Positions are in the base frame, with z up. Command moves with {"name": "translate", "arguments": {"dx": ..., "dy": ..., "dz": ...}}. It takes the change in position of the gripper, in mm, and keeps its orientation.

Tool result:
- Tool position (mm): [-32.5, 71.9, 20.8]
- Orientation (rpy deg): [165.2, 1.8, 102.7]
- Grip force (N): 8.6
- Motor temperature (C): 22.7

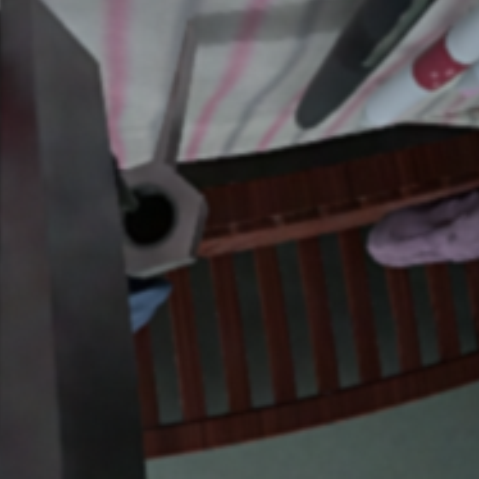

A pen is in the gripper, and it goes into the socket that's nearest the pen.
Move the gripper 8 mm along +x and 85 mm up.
{"name": "translate", "arguments": {"dx": 8.0, "dy": 0.0, "dz": 85.0}}

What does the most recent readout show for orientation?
[165.2, 1.8, 102.7]
